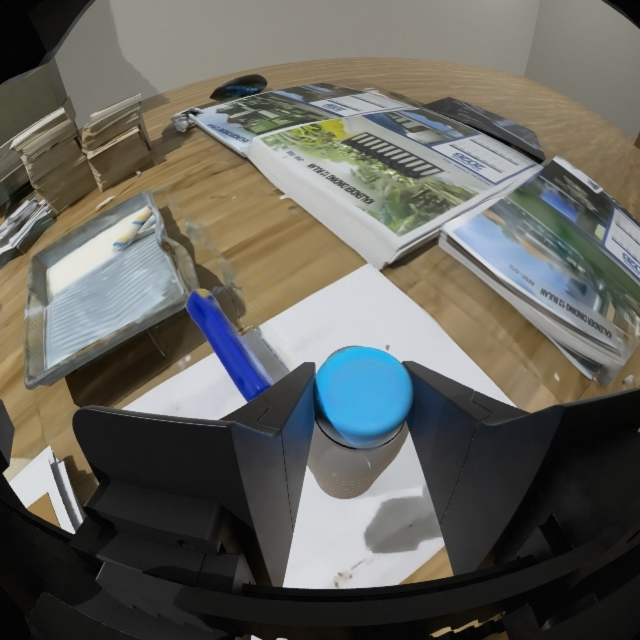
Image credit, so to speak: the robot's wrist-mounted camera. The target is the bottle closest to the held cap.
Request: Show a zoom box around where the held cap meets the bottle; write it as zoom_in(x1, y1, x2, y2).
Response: zoom_in(210, 280, 450, 520)
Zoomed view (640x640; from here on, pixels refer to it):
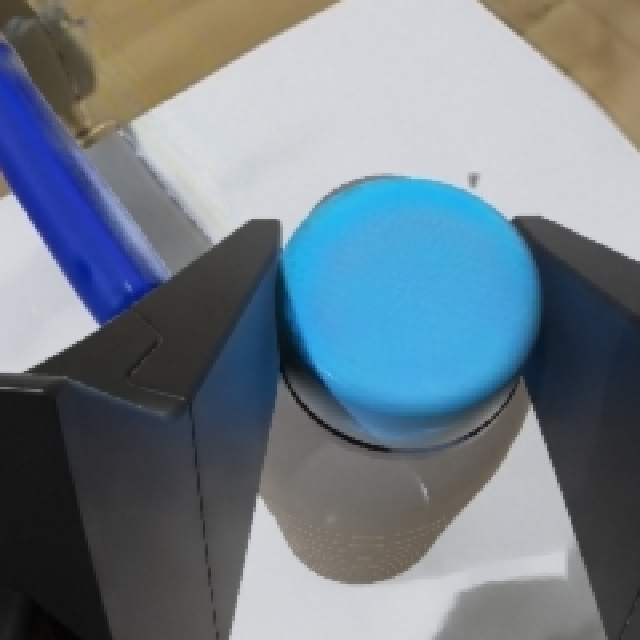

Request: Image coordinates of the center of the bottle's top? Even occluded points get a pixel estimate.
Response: (389, 253)

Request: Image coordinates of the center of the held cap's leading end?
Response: (398, 343)

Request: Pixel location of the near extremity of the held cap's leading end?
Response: (367, 458)

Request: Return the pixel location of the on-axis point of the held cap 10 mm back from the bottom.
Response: (407, 308)

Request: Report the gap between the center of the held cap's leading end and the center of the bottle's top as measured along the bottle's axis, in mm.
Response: 4.7 mm

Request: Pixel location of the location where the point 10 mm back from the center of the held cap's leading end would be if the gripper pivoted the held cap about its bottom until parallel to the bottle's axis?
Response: (407, 317)

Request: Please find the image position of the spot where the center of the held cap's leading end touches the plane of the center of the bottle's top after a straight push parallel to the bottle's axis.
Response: (395, 354)

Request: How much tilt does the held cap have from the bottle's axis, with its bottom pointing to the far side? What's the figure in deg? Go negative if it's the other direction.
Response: -6.9

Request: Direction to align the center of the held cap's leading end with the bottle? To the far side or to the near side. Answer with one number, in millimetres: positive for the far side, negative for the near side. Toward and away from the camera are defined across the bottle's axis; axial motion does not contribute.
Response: 14.1
